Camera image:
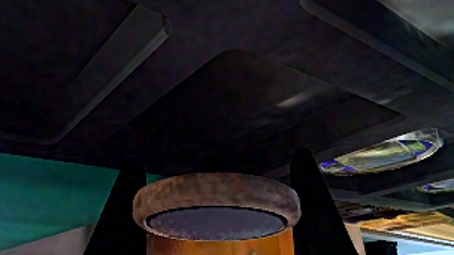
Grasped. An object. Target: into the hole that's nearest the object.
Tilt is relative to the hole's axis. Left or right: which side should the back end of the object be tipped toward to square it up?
Right
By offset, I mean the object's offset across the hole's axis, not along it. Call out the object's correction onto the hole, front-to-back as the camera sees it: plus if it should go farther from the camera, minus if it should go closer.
-3.6 mm
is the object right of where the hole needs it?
no
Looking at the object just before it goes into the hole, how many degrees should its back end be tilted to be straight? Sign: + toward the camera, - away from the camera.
-5°
